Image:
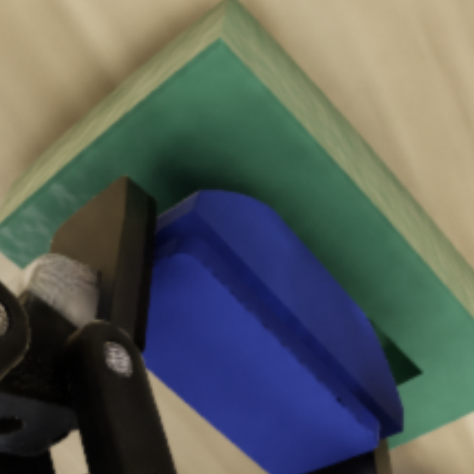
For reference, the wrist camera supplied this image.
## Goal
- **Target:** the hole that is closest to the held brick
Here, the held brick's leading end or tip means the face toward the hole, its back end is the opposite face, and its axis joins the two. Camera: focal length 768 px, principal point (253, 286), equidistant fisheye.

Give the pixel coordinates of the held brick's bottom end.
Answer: (257, 295)

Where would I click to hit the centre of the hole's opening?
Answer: (284, 326)

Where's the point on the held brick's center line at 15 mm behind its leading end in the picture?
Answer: (246, 347)

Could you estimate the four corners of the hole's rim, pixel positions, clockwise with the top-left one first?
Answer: (129, 273), (243, 194), (424, 373), (314, 425)

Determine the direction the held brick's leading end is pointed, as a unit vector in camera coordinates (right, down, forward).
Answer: [0.15, -0.65, 0.74]

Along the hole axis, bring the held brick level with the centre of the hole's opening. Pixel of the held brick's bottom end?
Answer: (259, 280)

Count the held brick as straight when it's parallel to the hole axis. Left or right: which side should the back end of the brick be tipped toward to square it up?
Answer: Right

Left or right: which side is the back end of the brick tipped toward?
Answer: Left

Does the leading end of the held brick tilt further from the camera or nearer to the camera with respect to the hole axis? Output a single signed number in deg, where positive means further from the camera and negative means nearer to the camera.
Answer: 0

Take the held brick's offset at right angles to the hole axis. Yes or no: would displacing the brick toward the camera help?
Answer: No

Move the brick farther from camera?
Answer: Yes
